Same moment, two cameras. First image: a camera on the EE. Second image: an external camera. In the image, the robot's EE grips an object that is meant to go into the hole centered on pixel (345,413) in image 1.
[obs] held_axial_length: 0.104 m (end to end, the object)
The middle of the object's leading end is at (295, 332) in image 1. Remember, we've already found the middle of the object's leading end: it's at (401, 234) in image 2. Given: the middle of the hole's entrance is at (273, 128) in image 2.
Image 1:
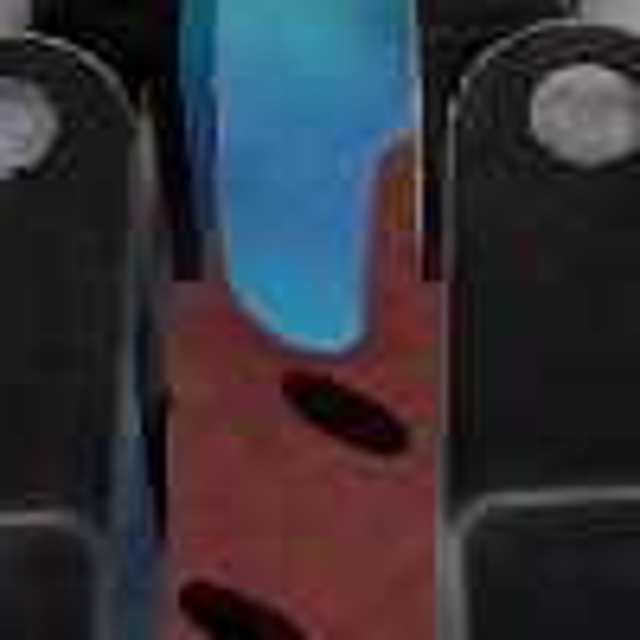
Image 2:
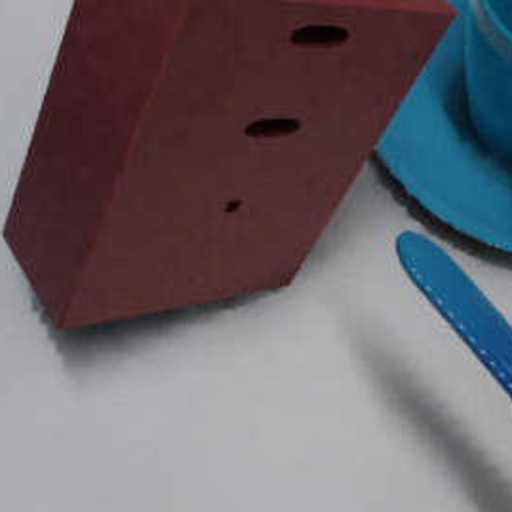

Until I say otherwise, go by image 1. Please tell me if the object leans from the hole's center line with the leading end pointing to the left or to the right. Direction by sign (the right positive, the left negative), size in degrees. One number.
8
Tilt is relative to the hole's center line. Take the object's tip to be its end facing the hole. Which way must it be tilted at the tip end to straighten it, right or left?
left
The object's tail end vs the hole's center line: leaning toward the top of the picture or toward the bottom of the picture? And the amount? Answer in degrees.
Up, 11°
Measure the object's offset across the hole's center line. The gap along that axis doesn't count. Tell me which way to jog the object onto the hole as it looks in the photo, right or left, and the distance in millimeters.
Right, 9 millimeters
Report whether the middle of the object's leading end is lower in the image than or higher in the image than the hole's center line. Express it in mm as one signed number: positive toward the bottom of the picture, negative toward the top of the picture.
-3
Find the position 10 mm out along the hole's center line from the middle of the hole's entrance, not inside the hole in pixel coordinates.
(363, 401)
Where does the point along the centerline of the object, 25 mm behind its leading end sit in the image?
(296, 221)
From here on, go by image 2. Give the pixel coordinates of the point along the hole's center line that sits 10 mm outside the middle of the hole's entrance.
(301, 165)
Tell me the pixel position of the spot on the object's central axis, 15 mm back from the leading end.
(456, 298)
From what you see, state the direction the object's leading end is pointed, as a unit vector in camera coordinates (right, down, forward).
[-0.63, -0.76, 0.14]
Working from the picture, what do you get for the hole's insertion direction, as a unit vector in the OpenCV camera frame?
[-0.55, -0.75, 0.37]
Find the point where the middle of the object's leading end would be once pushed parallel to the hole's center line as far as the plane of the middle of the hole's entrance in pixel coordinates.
(313, 122)
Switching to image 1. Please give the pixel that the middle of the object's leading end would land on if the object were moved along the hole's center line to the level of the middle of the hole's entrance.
(248, 376)
